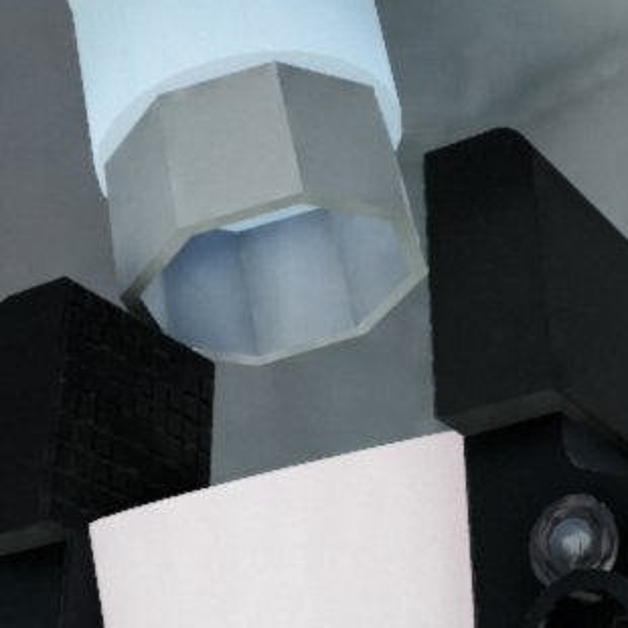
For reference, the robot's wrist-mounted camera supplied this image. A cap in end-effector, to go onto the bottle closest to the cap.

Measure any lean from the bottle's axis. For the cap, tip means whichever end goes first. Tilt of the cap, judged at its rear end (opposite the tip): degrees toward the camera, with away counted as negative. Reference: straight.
-22.2°
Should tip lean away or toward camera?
away
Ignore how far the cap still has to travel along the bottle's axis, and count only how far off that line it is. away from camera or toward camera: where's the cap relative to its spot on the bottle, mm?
toward camera, 8 mm
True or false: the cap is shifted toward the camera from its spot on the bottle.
True
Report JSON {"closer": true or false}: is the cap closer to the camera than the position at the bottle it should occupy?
{"closer": true}
